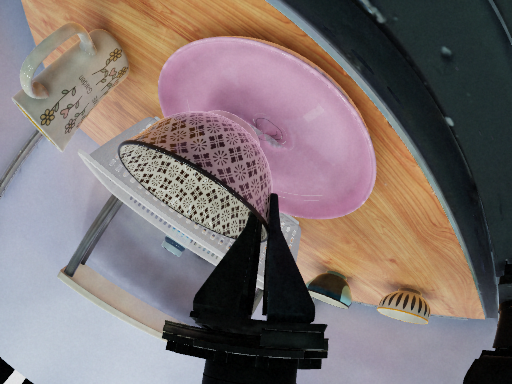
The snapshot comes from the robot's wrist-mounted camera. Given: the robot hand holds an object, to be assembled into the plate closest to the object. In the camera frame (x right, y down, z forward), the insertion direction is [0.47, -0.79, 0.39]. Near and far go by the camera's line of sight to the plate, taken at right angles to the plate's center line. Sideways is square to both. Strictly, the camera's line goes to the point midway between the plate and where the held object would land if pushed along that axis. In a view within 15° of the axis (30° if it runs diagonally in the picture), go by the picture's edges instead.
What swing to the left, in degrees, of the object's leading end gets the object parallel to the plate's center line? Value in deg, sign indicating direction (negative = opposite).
-4

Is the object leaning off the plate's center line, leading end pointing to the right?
no

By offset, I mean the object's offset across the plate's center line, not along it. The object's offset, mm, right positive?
-22.6 mm

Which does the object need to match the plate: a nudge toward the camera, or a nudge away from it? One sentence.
It needs a nudge away from the camera.

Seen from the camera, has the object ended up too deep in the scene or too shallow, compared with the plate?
Too shallow

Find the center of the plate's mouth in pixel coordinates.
(252, 152)

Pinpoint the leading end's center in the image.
(230, 134)

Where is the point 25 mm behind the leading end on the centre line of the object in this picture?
(214, 159)

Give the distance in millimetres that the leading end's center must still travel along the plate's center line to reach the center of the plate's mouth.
3.8 mm

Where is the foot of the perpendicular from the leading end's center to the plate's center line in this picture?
(249, 155)

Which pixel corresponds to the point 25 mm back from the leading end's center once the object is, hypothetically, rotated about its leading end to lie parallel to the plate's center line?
(212, 158)

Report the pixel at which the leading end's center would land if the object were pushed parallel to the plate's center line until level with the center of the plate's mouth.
(232, 131)
